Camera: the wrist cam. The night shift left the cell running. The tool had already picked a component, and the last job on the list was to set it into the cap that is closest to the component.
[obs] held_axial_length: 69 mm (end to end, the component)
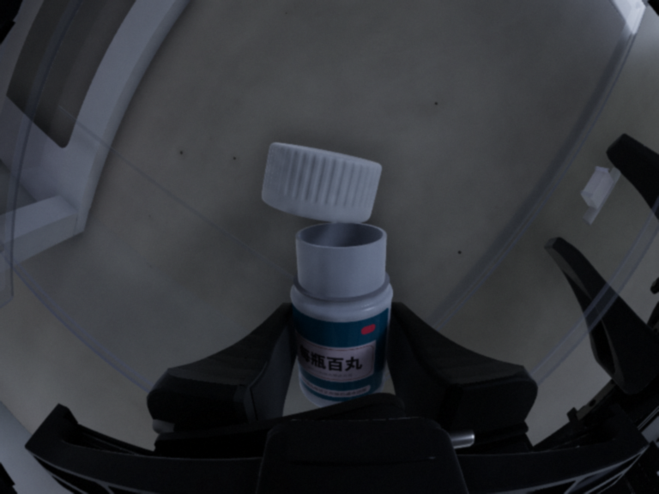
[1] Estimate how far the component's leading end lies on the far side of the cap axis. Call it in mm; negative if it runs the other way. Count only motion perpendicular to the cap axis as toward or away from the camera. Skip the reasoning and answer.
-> +1.9
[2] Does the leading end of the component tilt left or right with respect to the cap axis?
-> left
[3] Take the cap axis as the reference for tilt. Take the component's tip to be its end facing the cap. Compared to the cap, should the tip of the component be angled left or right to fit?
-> Right.
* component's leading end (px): [340, 233]
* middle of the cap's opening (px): [315, 205]
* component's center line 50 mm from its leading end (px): [341, 351]
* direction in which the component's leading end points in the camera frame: [-0.02, -0.95, -0.33]
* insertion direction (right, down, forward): [0.20, -0.92, -0.33]
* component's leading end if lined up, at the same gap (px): [311, 228]
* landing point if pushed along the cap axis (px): [346, 210]
